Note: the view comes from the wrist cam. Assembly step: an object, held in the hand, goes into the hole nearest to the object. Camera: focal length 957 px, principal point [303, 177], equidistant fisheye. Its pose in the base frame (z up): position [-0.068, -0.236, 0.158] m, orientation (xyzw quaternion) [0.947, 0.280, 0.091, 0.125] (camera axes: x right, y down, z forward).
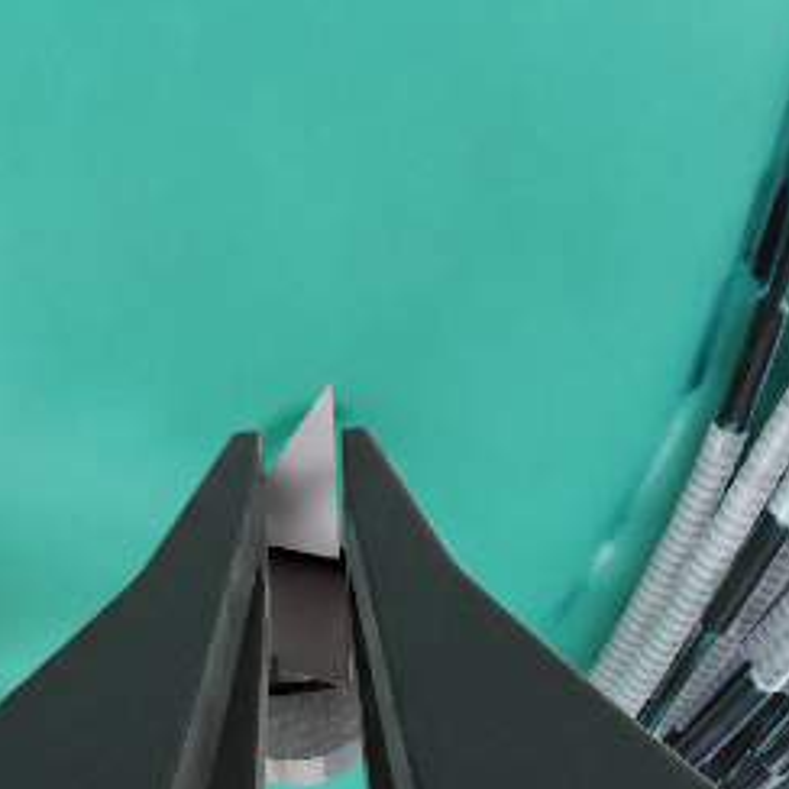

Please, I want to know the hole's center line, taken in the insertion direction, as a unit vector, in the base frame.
[0.58, -0.72, -0.39]
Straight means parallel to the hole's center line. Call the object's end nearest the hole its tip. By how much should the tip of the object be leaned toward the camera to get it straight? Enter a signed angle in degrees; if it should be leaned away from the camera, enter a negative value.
-5°
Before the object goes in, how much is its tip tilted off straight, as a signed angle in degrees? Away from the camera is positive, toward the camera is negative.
-5°
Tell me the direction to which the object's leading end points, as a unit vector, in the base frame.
[0.59, -0.74, -0.31]
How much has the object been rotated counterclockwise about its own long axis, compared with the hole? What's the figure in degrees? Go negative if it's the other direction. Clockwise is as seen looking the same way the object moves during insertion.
-23
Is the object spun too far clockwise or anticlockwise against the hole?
clockwise
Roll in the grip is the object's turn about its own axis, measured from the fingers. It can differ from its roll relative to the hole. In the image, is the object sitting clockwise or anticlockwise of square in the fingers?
clockwise
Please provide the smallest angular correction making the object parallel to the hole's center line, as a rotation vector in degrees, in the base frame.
[4, 3, 0]
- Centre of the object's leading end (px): [317, 669]
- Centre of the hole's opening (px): [292, 672]
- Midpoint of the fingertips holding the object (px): [303, 468]
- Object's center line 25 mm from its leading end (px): [310, 585]
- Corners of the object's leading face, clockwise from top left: [286, 650], [356, 666], [349, 689], [279, 673]
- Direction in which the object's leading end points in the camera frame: [0.05, 0.81, 0.58]
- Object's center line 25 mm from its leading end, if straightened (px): [311, 600]
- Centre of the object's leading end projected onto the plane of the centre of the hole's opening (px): [318, 672]
